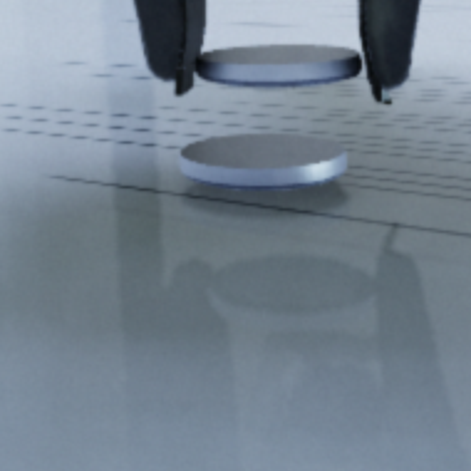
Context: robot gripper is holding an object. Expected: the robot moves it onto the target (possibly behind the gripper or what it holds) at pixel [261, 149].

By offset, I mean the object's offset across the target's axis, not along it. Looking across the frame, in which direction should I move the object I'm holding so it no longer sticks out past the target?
To the left.
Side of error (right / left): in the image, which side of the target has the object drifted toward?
Right
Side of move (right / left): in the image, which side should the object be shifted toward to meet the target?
Left
